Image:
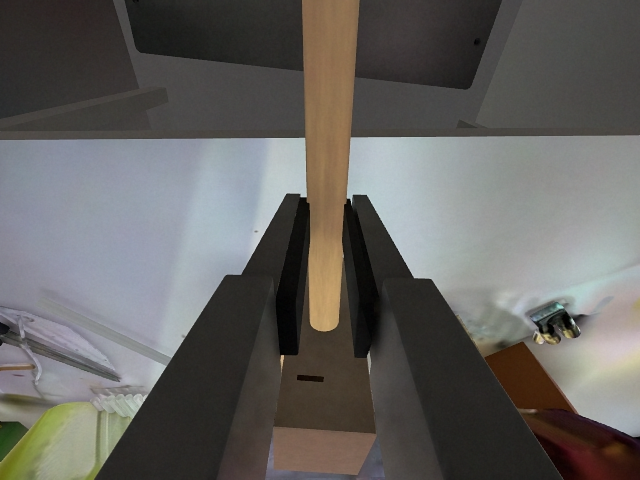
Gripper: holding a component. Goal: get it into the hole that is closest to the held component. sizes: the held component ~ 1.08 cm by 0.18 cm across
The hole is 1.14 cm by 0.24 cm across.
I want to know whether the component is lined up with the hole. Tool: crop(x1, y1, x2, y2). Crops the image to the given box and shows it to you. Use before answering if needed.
crop(220, 230, 390, 400)
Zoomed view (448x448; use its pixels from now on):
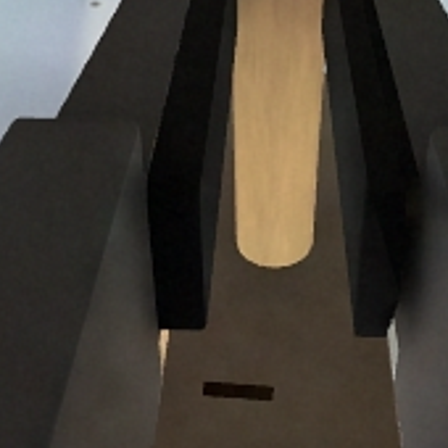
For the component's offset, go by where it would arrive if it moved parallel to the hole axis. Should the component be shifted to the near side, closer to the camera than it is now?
Yes
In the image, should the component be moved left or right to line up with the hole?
Left
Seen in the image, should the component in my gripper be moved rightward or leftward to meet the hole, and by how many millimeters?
Leftward, 3 mm
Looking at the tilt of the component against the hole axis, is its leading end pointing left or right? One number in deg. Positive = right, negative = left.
5
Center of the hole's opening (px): [238, 391]
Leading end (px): [273, 263]
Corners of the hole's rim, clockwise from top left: [203, 381], [273, 386], [273, 401], [202, 395]
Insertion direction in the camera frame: [-0.09, 0.82, 0.56]
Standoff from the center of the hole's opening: 26 mm
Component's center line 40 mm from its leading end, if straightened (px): [308, 43]
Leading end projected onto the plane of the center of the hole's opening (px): [258, 363]
